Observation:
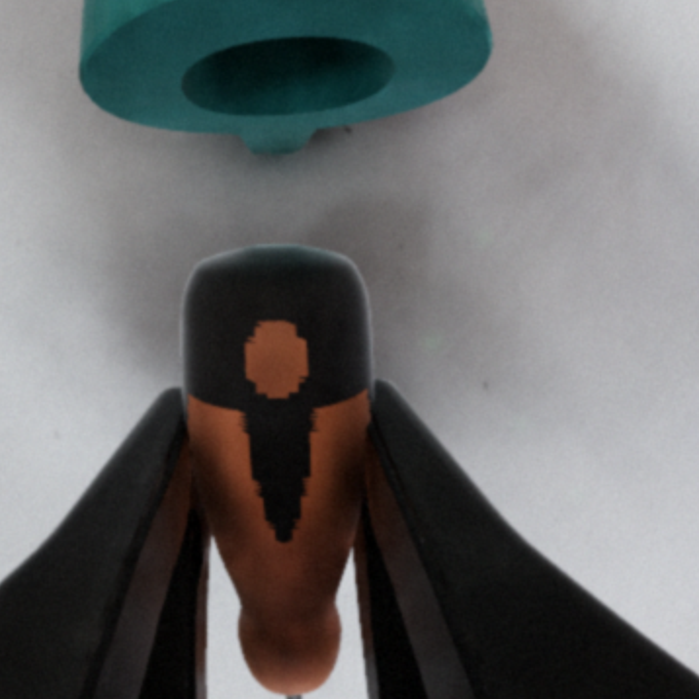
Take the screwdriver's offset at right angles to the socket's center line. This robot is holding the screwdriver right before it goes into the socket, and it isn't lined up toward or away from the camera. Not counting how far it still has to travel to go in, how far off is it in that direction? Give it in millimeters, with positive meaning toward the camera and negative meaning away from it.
-3 mm

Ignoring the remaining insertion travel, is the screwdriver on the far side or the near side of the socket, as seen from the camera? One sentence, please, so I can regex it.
It is on the far side.

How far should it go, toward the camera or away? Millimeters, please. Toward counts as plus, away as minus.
+3 mm

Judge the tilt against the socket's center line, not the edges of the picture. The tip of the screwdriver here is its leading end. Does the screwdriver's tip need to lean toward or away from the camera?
It needs to lean away from the camera.

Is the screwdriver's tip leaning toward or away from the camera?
It's leaning toward the camera.

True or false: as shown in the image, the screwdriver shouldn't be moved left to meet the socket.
True

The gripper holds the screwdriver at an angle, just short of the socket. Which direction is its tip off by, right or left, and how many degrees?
Right, 3 degrees

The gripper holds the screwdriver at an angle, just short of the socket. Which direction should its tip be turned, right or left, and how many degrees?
Left, 3 degrees

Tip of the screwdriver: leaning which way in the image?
Right
